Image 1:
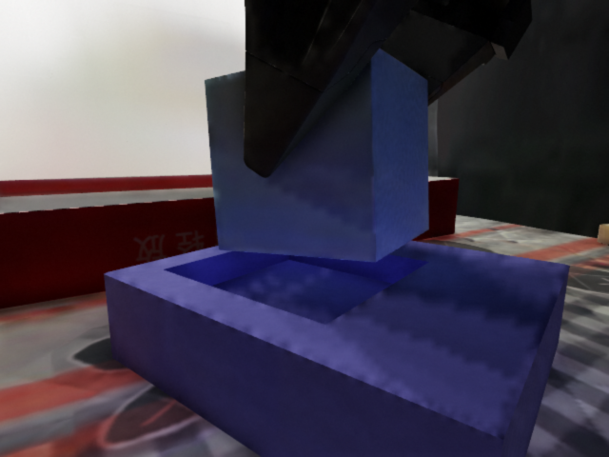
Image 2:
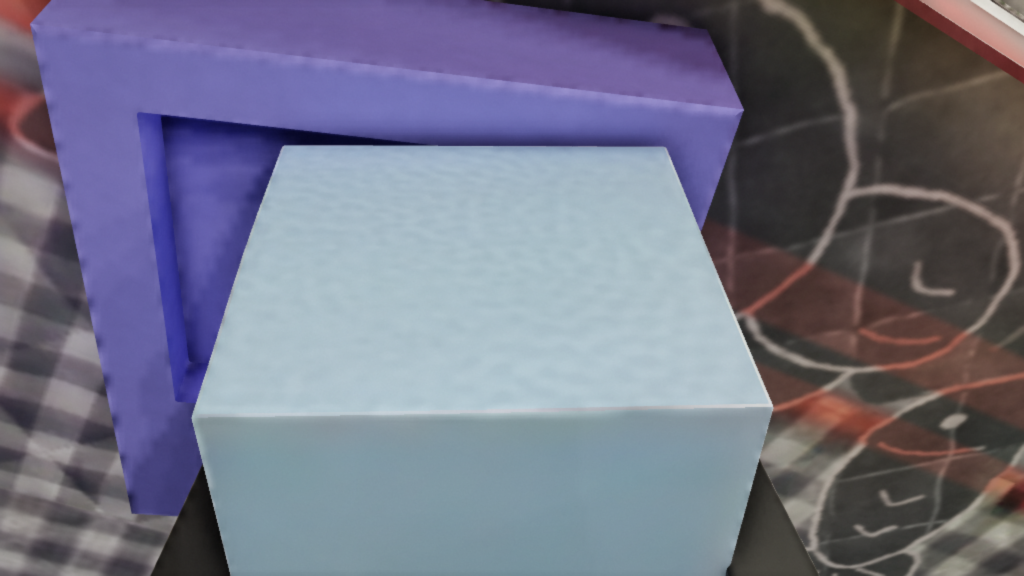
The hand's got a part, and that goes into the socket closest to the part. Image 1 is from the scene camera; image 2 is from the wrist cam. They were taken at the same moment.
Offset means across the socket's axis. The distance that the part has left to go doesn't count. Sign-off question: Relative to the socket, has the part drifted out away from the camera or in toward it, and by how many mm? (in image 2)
In toward the camera, 4 mm

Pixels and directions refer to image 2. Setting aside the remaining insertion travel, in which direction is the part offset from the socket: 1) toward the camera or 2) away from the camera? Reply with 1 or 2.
1

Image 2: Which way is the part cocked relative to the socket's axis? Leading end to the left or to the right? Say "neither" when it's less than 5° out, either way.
neither

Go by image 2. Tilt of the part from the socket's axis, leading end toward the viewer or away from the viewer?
Away

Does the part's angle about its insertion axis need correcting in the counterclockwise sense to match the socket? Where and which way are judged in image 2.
No.

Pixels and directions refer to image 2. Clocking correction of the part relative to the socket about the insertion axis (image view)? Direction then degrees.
CW 7 deg
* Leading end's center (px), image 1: (330, 239)
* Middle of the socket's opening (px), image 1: (301, 265)
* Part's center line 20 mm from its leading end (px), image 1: (327, 187)
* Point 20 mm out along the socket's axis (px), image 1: (301, 206)
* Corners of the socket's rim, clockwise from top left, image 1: (162, 269), (288, 236), (429, 261), (325, 324)
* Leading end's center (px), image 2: (475, 302)
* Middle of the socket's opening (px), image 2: (343, 292)
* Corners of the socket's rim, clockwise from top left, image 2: (135, 111), (551, 157), (496, 425), (175, 401)
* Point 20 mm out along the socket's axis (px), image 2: (329, 373)
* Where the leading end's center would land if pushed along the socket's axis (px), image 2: (475, 286)
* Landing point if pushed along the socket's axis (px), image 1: (329, 250)

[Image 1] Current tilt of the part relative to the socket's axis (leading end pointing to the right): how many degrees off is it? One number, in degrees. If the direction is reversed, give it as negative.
3

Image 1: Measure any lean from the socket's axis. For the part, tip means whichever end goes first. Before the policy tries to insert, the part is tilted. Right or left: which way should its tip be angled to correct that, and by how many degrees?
Left, 3 degrees
